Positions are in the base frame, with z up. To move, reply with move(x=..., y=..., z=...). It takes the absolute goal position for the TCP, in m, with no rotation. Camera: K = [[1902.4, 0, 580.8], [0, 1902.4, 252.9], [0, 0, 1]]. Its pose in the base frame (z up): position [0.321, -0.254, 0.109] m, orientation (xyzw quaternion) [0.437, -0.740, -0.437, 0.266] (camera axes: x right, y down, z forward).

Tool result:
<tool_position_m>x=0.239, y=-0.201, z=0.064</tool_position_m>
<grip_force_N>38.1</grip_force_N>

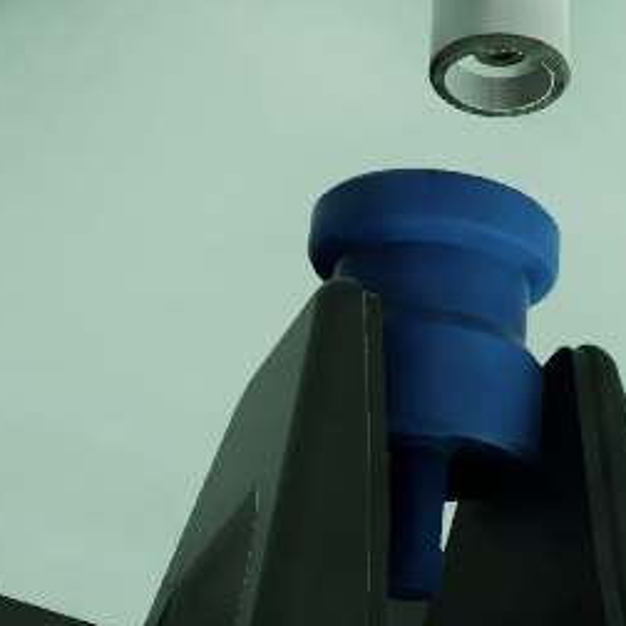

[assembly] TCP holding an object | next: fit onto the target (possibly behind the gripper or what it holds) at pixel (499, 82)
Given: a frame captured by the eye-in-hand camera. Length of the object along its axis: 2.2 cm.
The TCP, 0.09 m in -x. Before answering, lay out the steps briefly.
Now at x=0.239, y=-0.201, z=0.064
Move by x=-0.090, y=0.000, z=0.000
x: 0.239 - 0.090 = 0.149
y: -0.201 + 0.000 = -0.201
z: 0.064 + 0.000 = 0.064
So: move(x=0.149, y=-0.201, z=0.064)
